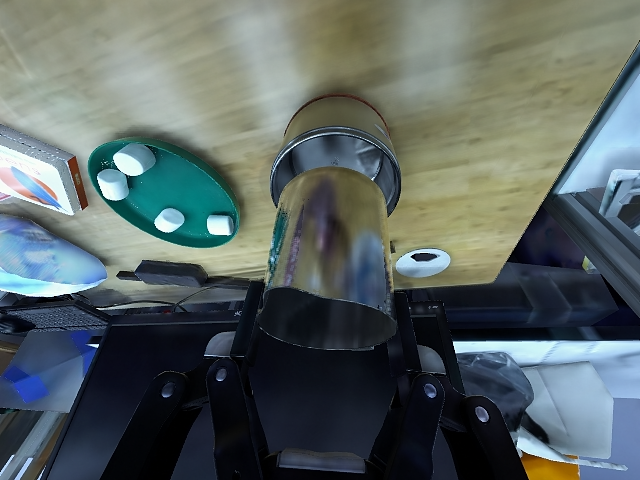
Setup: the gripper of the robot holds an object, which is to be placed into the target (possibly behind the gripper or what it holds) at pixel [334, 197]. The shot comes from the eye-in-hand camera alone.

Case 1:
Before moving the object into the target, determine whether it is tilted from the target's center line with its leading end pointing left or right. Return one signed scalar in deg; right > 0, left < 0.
0
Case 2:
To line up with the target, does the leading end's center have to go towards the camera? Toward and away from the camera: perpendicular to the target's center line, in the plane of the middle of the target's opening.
no
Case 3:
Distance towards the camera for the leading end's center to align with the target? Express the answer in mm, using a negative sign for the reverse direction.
-10.9
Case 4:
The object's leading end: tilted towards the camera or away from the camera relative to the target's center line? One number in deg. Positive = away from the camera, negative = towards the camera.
1
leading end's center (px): (331, 213)
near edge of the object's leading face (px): (333, 165)
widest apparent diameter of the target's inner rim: 126 px
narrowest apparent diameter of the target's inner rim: 102 px
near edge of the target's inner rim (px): (336, 134)
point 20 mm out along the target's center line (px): (333, 212)
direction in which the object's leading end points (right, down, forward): [0.07, -0.75, 0.65]
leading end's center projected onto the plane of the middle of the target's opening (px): (332, 187)
